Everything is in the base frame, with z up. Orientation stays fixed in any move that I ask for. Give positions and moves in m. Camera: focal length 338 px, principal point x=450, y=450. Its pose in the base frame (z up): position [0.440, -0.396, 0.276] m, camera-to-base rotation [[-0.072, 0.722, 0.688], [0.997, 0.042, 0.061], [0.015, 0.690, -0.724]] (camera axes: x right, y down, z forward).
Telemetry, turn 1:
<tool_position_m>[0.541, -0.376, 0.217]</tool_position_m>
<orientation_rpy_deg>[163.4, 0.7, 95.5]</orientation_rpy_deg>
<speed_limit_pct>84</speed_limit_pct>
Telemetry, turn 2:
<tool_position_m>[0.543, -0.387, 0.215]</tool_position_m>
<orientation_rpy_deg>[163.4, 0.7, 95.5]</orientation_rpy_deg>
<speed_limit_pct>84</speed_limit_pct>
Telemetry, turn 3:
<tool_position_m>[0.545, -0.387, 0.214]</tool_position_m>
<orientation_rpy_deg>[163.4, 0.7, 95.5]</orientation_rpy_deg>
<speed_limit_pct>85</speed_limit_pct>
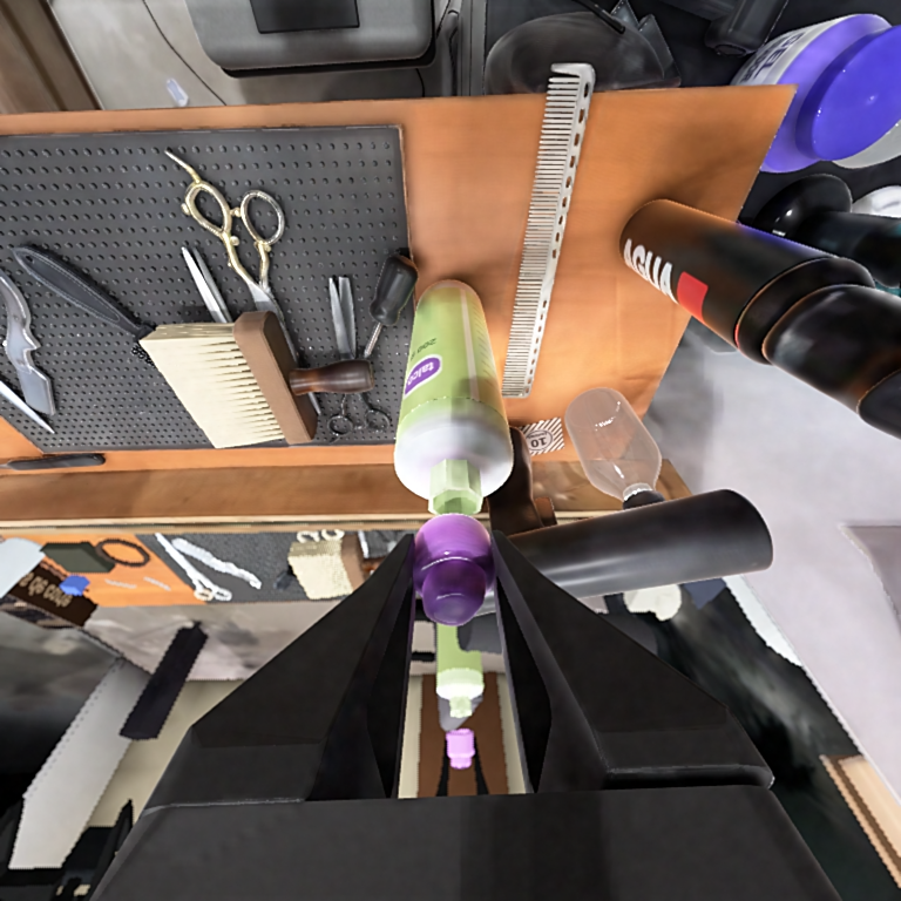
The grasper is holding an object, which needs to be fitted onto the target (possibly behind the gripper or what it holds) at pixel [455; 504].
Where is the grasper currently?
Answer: [0.545, -0.387, 0.214]
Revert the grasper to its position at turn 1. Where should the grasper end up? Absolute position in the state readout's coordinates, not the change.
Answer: [0.541, -0.376, 0.217]
